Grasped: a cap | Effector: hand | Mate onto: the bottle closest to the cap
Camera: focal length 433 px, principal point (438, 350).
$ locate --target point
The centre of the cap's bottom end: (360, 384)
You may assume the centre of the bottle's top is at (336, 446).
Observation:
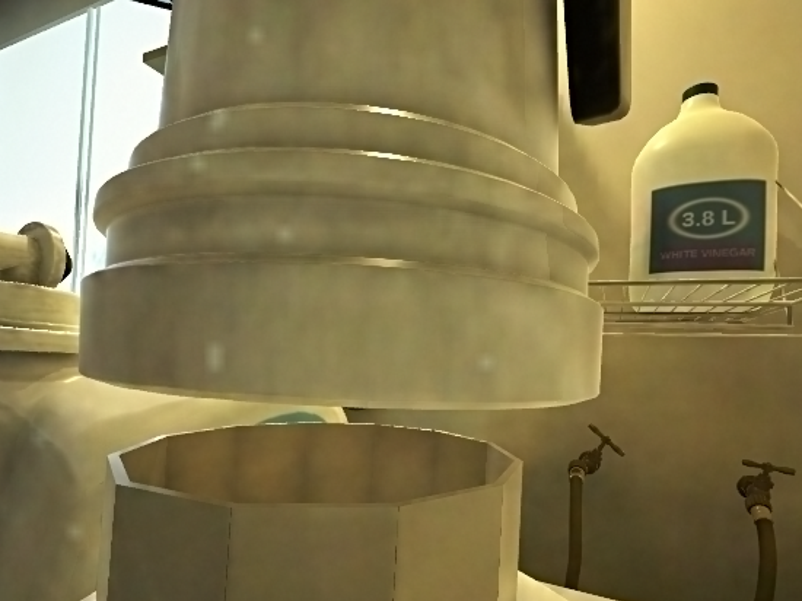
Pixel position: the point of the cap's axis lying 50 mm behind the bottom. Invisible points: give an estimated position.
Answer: (377, 91)
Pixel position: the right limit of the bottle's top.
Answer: (510, 447)
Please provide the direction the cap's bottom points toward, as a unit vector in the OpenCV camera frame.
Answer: [-0.05, 1.00, -0.03]
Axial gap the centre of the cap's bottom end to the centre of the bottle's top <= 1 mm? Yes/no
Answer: No
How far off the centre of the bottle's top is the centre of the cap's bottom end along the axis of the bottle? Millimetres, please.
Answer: 11 mm
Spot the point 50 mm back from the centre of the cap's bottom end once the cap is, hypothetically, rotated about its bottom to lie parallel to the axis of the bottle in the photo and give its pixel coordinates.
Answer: (375, 93)
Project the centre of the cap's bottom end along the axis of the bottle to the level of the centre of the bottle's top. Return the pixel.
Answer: (357, 452)
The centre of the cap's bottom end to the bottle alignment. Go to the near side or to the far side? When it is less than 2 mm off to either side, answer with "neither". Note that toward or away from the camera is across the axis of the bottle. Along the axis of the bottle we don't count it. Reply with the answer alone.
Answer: Far side
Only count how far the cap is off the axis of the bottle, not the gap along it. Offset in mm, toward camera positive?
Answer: 5 mm
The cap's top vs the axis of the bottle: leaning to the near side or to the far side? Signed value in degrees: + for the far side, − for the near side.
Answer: -1
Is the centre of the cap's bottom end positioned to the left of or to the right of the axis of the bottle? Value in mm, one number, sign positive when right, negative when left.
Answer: 4
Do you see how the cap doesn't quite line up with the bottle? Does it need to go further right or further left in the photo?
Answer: It needs to go further left.
